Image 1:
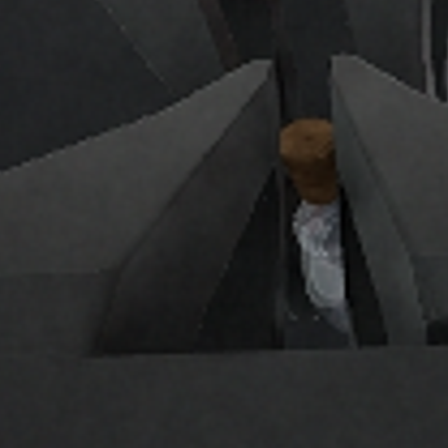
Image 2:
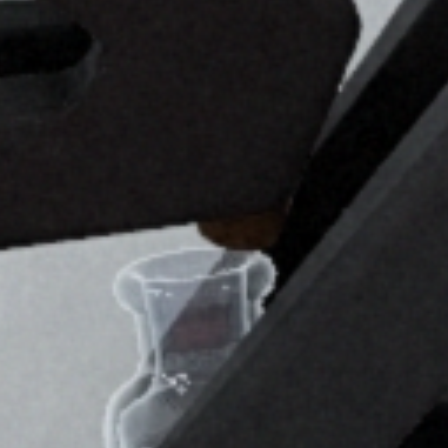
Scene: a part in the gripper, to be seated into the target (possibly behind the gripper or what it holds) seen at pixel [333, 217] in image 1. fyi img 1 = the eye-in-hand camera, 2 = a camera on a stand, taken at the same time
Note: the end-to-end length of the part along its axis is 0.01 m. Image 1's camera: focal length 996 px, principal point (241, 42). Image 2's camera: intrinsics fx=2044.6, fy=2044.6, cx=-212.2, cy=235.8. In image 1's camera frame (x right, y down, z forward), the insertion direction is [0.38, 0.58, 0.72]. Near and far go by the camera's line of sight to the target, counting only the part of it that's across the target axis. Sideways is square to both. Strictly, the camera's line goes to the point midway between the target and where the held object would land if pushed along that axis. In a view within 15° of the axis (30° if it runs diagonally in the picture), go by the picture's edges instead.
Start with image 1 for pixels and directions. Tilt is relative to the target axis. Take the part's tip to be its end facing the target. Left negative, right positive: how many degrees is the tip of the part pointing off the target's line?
-11°
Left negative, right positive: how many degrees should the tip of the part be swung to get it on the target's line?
11°
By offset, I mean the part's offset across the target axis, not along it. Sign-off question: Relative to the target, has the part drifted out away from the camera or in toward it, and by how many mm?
Out away from the camera, 2.9 mm
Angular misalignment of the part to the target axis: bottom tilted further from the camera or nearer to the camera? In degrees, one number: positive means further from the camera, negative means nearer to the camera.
-10
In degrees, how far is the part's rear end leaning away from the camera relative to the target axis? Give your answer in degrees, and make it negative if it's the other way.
10
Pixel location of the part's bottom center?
(324, 193)
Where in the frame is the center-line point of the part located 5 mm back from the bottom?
(314, 165)
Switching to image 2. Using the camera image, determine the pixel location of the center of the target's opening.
(191, 265)
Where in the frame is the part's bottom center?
(235, 242)
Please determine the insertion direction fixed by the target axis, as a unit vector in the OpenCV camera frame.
[0.14, 0.97, 0.19]
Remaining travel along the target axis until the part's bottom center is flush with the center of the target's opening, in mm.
1.1 mm
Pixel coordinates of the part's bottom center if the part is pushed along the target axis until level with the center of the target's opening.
(237, 258)
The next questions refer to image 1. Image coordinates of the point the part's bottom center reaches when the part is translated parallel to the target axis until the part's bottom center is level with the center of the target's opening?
(326, 197)
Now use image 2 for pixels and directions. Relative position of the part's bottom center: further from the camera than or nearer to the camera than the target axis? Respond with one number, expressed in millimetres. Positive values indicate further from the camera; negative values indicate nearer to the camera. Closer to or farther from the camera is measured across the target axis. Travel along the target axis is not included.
0.7
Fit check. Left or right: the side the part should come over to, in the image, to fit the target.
Left
